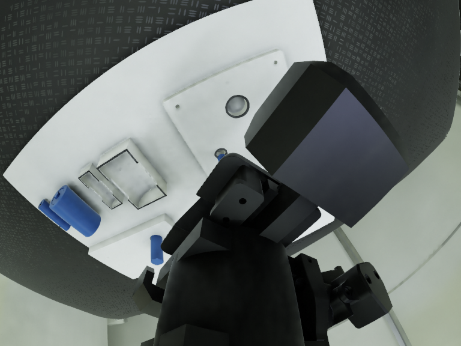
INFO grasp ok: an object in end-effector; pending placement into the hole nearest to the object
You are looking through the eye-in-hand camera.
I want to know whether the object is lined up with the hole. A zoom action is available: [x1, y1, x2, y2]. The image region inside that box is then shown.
[170, 110, 270, 210]
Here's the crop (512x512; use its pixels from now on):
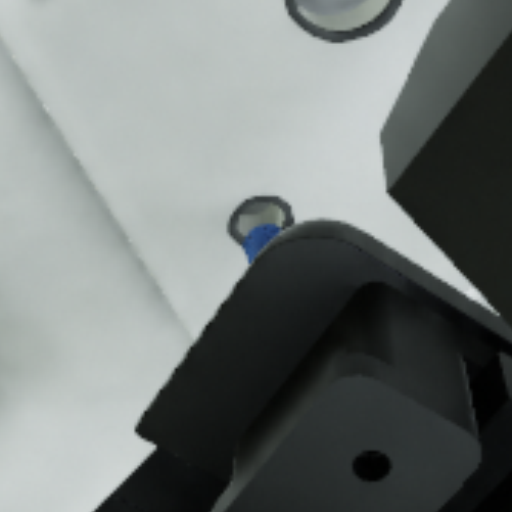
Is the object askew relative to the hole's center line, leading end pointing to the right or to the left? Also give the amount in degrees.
Can't tell exactly from this view: somewhere between 23 deg left and 7 deg right. A closer look or another angle would help.
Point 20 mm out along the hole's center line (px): x=284, y=284
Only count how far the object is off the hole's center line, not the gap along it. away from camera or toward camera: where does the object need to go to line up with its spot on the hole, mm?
away from camera, 6 mm
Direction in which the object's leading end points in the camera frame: [-0.32, -0.66, 0.68]
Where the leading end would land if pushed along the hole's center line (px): x=249, y=200
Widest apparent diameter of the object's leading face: 46 px
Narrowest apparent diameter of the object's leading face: 34 px
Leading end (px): x=264, y=242
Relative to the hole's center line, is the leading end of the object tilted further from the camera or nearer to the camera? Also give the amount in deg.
Can't tell exactly from this view: somewhere between 10 deg nearer and 20 deg further. A closer look or another angle would help.
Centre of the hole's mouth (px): x=261, y=222
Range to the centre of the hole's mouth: 20.4 cm
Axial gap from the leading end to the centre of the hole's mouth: 14 mm
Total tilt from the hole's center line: 7 deg
